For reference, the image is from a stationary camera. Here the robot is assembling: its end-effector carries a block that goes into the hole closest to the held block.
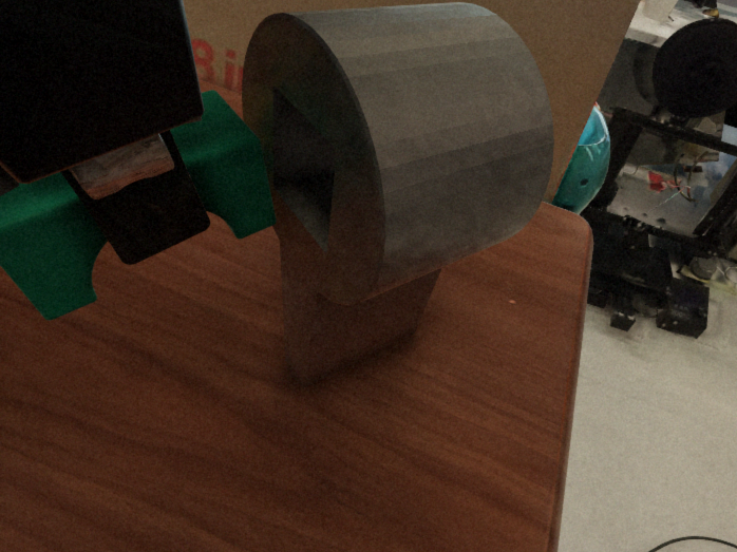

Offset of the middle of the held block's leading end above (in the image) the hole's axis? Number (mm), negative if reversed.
+6.6

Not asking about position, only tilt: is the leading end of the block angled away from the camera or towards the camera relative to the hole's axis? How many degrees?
5 deg towards

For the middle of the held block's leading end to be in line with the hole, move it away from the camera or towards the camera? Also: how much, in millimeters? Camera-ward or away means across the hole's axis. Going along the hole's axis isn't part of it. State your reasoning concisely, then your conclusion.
Leading end at (247, 157), hole at (300, 171)
Gap along the axis ≈ 6.4 mm
Pushed straight in, it lands at (268, 153)
Its miss has a component of 25.6 px away from the camera
Scale that way ≈ 1.37 px/mm
Offset = 25.6 / 1.37 = 18.7 mm
Answer: 18.7 mm towards

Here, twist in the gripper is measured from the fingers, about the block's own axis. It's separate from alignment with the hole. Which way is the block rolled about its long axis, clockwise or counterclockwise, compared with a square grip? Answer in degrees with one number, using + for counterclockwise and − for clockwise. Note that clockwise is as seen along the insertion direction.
+1

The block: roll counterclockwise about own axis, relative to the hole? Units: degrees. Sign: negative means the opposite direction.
+1

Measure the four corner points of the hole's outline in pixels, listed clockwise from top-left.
(272, 84), (336, 149), (326, 254), (273, 187)

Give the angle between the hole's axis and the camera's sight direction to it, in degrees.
67

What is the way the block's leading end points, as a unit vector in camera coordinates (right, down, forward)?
[0.80, -0.41, 0.43]

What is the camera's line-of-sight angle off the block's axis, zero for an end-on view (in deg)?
76

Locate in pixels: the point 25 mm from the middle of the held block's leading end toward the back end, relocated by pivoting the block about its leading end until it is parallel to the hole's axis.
(153, 177)

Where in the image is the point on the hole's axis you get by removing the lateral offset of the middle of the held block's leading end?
(277, 176)
